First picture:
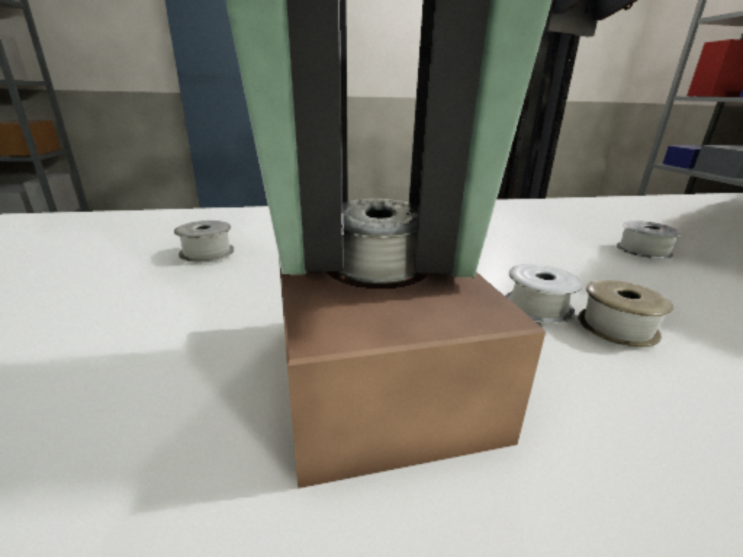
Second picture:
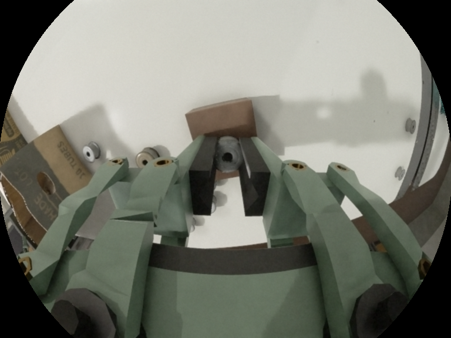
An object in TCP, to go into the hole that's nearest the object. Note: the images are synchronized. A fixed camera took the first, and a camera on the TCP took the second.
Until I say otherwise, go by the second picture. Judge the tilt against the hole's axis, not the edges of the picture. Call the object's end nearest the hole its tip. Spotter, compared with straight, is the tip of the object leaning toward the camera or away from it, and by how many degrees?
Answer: Away from the camera, 5°

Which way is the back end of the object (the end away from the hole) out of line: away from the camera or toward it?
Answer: Toward it

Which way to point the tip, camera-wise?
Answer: Toward the camera.

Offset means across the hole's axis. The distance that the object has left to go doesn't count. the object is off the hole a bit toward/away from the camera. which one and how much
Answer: toward, 1.5 mm

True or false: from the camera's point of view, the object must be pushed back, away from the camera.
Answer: True
